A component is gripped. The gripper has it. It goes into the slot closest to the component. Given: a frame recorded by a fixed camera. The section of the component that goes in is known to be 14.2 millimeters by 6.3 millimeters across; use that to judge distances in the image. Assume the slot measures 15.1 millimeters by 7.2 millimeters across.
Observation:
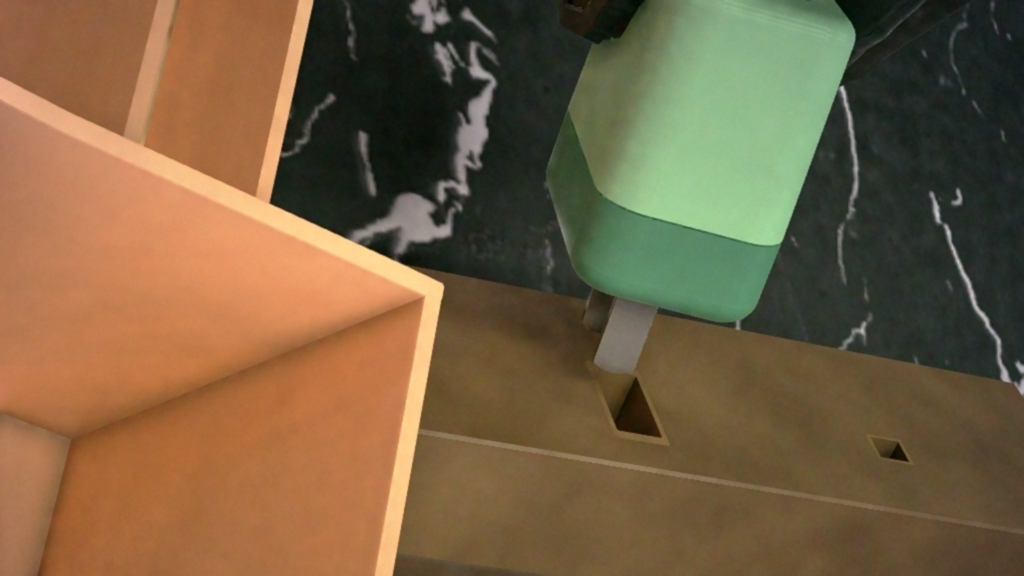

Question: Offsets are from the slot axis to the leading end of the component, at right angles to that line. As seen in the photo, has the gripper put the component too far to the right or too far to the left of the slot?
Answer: It has put it too far to the left.
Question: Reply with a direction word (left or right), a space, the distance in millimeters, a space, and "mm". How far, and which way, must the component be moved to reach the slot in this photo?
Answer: right 6.1 mm
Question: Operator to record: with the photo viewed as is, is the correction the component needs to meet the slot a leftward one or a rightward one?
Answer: Rightward
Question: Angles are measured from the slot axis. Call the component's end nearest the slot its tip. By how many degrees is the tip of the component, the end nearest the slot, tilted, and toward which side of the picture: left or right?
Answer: 4° to the right
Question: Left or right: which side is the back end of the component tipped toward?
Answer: Left
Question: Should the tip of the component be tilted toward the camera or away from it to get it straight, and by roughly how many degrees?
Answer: Away from the camera, 6°
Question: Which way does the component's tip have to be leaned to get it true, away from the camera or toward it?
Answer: Away
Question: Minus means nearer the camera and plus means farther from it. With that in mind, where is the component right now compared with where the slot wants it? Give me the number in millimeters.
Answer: +4.0 mm
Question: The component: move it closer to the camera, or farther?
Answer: Closer
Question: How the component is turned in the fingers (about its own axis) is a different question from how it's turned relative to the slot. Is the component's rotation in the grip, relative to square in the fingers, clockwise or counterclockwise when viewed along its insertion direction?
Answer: Clockwise
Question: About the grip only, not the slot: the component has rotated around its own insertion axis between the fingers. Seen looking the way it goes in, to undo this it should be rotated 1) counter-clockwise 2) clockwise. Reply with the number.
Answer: 1
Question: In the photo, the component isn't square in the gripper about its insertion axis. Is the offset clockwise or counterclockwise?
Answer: Clockwise
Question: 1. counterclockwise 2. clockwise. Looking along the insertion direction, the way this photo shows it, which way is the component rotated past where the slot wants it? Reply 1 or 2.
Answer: 2
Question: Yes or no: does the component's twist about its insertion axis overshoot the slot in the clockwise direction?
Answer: Yes
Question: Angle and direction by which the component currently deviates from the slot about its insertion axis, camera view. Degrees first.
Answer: 9° clockwise
